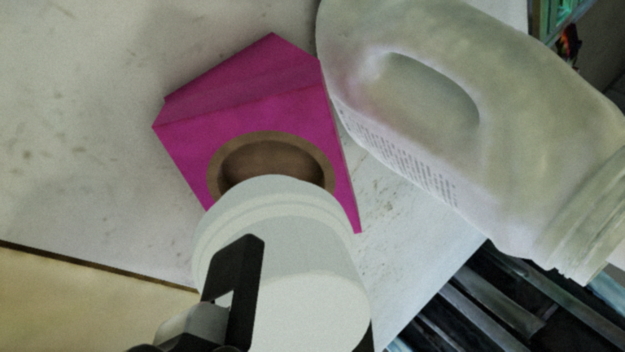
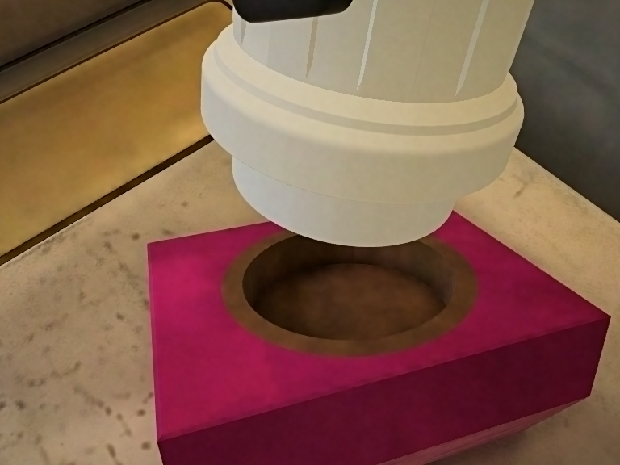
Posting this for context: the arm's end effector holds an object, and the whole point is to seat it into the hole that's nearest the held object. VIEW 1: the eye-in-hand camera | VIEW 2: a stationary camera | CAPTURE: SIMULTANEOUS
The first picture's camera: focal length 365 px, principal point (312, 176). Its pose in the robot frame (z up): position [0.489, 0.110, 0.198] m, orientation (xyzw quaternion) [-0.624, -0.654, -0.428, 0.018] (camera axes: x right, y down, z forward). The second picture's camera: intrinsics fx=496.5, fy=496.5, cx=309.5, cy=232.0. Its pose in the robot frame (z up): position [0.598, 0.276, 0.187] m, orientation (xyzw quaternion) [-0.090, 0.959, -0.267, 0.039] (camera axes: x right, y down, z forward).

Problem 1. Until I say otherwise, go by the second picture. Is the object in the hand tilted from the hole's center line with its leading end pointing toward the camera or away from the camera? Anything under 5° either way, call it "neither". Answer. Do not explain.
Away
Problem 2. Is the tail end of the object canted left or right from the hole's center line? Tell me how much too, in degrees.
Right, 10°
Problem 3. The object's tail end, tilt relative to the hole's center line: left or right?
Right
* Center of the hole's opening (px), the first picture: (271, 184)
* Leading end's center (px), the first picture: (268, 224)
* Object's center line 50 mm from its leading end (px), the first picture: (287, 302)
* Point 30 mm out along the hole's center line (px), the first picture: (268, 224)
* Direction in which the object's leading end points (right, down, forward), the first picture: [-0.25, -0.49, 0.84]
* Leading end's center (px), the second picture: (343, 175)
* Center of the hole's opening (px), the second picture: (347, 273)
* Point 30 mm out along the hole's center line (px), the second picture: (345, 175)
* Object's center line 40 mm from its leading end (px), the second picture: (374, 15)
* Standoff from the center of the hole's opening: 30.0 mm
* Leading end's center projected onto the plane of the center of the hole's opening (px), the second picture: (345, 273)
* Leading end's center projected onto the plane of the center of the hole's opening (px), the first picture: (272, 185)
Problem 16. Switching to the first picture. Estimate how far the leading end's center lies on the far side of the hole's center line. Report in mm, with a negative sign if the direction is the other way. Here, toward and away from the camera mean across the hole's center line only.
0.3
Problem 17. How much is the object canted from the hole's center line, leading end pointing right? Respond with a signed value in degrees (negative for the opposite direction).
-11
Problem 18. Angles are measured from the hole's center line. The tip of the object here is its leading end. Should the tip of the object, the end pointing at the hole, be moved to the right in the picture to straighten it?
Yes
